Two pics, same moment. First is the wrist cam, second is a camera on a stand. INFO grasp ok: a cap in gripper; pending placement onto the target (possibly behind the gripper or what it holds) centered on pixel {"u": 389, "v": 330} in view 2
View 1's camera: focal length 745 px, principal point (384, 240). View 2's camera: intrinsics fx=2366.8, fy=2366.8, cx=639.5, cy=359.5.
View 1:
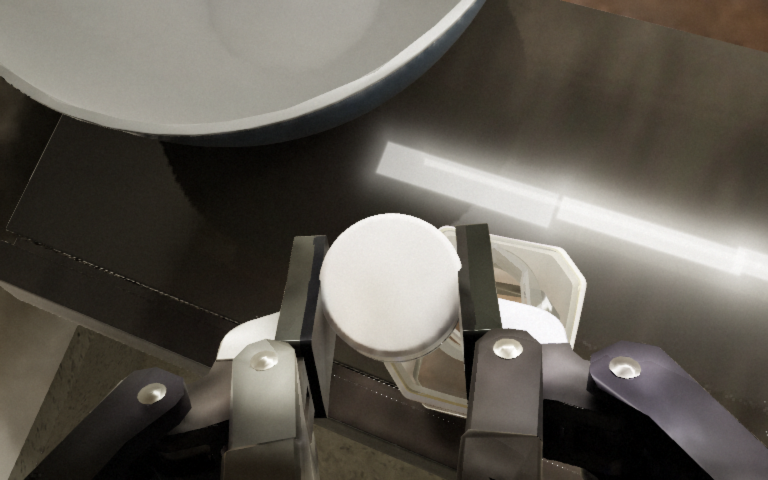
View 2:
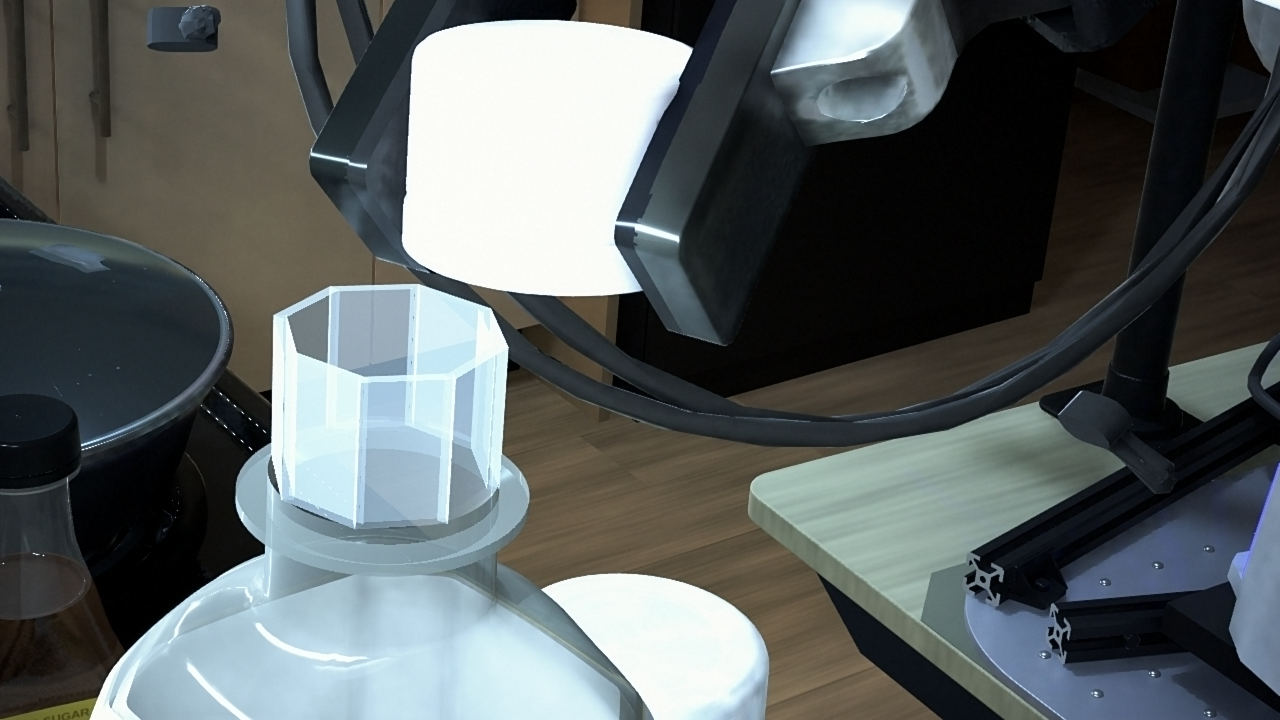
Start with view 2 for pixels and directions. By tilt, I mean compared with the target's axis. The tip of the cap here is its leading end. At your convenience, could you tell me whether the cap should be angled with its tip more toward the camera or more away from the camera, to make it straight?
Away
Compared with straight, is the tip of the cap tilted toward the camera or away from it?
The tip is tilted 6° toward the camera.
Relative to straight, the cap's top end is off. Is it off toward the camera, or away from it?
away
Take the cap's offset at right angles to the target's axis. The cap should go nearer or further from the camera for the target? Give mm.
Further, 8.7 mm.
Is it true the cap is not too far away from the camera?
Yes
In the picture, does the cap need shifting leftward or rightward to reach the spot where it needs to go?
It needs shifting leftward.
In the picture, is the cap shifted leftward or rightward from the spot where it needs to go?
It's shifted rightward.
